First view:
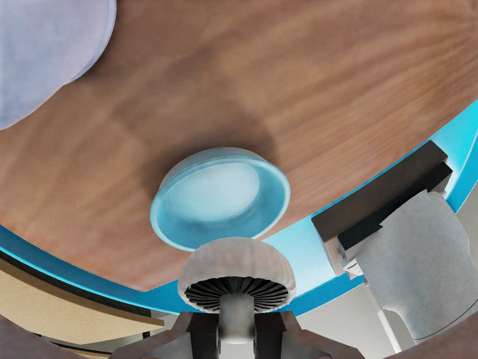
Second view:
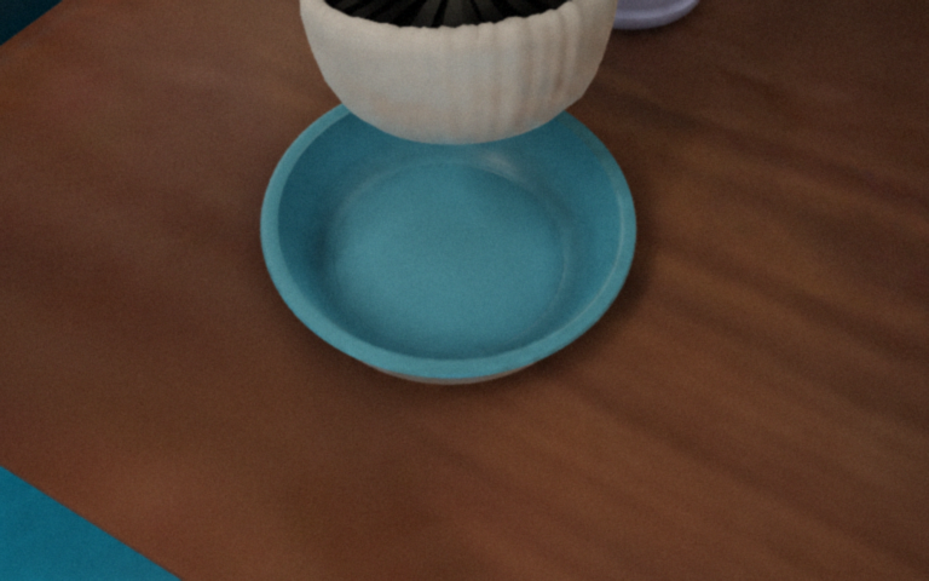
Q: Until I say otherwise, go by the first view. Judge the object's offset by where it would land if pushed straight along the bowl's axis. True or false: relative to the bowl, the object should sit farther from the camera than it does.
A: True

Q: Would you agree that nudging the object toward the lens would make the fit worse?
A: Yes

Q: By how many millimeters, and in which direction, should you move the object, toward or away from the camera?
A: 3 mm away from the camera

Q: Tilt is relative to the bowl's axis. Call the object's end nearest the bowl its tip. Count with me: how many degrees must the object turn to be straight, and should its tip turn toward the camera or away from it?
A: 7.5 degrees, toward the camera.

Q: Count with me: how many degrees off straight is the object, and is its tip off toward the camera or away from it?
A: 7.5 degrees, away from the camera.

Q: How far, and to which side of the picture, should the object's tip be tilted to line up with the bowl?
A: 14.6° to the left

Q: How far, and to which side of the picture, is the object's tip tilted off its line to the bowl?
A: 14.6° to the right
